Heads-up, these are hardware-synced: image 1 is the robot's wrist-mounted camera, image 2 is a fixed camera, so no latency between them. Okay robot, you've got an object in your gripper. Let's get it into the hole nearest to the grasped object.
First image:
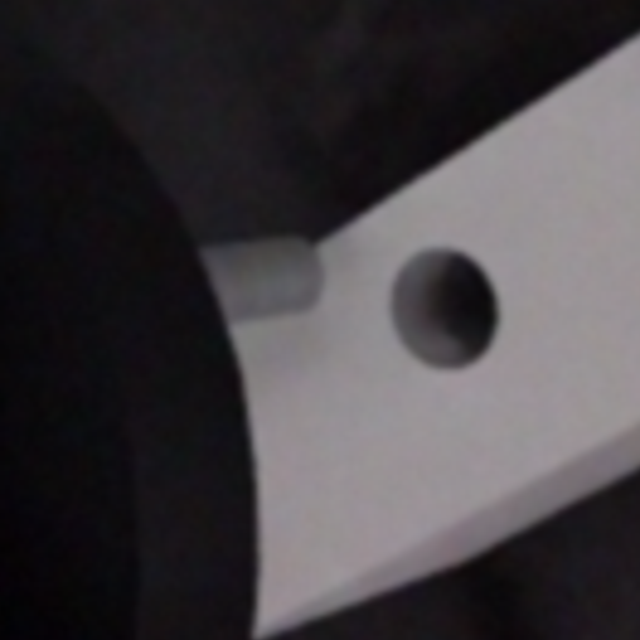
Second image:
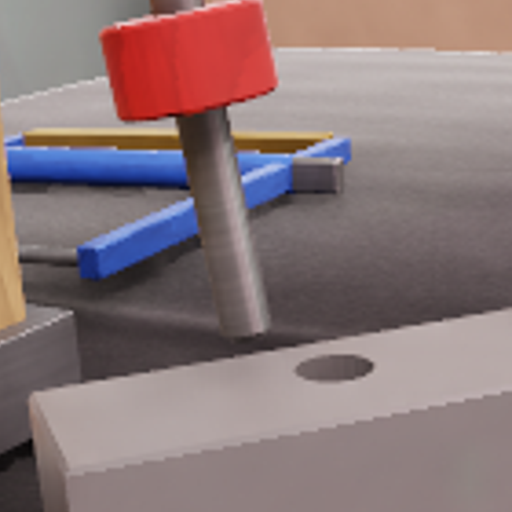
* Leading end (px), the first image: [304, 273]
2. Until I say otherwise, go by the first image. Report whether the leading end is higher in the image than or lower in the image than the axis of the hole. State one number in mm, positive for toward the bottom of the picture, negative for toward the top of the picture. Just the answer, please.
-4
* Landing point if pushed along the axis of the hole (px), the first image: [323, 269]
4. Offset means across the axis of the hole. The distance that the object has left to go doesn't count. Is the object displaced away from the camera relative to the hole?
Yes
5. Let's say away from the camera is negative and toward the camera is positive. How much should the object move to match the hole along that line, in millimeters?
+7 mm
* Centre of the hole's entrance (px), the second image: [334, 368]
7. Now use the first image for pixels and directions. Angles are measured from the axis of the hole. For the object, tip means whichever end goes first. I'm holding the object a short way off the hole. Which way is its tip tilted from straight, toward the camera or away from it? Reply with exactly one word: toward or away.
toward
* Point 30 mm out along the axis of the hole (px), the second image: [312, 16]
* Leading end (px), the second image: [248, 339]
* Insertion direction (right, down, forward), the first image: [0.67, -0.12, 0.74]
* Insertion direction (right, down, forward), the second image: [0.07, 0.95, 0.31]
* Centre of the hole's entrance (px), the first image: [443, 309]
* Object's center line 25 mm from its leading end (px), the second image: [189, 58]
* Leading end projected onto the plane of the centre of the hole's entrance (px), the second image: [250, 360]
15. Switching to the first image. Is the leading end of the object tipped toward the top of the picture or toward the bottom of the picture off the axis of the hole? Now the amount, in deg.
Down, 3.1°
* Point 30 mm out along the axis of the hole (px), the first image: [119, 392]
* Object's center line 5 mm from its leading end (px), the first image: [245, 282]
